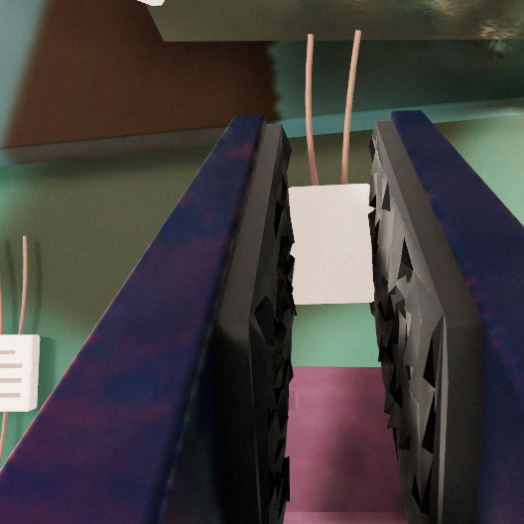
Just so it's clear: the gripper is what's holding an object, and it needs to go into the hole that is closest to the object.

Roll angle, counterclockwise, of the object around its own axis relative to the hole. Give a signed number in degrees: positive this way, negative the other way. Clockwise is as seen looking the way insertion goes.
-9.7
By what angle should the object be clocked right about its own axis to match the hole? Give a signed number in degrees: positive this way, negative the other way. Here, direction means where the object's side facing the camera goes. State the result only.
+9.7
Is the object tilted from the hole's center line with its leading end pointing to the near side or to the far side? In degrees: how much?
Near side, 18.7 deg
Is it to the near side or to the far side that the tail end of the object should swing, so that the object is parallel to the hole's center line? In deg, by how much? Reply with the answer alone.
Near side, 18.7 deg
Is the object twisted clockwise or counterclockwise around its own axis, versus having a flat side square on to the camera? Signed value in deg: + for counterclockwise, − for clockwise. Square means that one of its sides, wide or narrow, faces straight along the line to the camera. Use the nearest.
-7.2
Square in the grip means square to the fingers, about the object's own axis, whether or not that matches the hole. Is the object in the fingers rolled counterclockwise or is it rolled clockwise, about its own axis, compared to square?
Clockwise
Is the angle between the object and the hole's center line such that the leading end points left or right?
Right
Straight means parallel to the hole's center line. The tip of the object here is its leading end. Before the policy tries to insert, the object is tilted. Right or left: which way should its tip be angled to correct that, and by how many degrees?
Left, 2.8 degrees
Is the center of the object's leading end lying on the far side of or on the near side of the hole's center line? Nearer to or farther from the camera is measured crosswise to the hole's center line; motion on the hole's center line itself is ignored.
Near side
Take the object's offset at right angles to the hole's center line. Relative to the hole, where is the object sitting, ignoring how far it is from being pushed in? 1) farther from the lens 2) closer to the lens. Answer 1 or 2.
2
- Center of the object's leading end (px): [334, 302]
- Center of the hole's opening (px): [256, 399]
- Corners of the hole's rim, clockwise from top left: [215, 389], [298, 390], [299, 410], [210, 409]
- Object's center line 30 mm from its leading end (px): [326, 67]
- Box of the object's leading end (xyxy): [289, 301, 377, 304]
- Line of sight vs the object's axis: 87.7 deg
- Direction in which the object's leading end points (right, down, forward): [0.03, 1.00, -0.08]
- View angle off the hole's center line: 62.1 deg
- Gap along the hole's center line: 14.9 mm
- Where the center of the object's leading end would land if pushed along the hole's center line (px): [330, 411]
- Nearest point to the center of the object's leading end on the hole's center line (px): [256, 293]
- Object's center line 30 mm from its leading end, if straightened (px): [341, 57]
